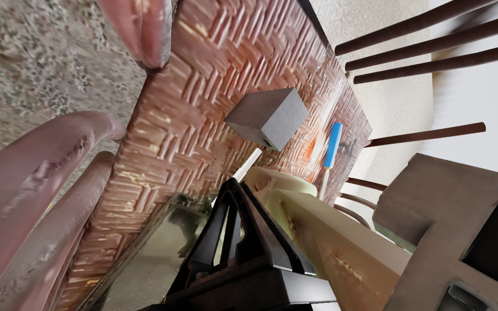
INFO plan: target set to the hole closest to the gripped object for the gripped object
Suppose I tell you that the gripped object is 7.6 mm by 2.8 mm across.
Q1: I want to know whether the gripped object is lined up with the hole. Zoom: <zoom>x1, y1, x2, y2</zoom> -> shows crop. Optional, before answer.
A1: <zoom>200, 100, 300, 200</zoom>
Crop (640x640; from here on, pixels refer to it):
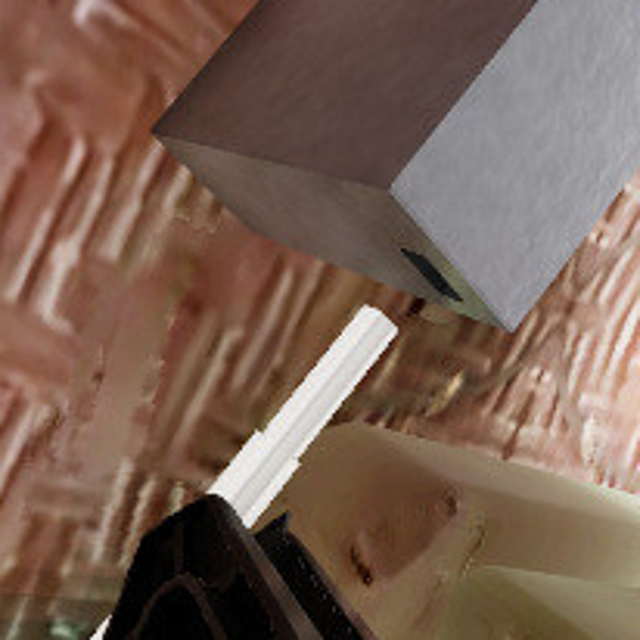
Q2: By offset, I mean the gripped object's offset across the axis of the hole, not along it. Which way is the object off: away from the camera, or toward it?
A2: away
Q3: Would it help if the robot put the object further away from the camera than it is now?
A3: No
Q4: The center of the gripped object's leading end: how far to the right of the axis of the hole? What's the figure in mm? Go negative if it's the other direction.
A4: -2.0
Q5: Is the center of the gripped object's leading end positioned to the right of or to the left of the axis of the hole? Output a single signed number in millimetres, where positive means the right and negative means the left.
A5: -2.0
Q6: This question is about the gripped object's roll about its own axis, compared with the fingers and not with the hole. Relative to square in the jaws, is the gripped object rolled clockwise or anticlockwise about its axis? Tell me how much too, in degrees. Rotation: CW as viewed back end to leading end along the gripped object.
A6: Unclear from this view: probably between 8° clockwise and 20° anticlockwise. I'd look again from closer, or from another side.
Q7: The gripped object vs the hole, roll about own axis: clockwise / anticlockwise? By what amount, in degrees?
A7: Can't tell exactly from this view: probably between 22° clockwise and 6° anticlockwise. A closer look or another angle would help.
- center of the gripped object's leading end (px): (382, 316)
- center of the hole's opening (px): (432, 276)
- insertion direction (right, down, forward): [0.62, -0.78, 0.11]
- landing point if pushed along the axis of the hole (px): (415, 275)
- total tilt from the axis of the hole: 1°
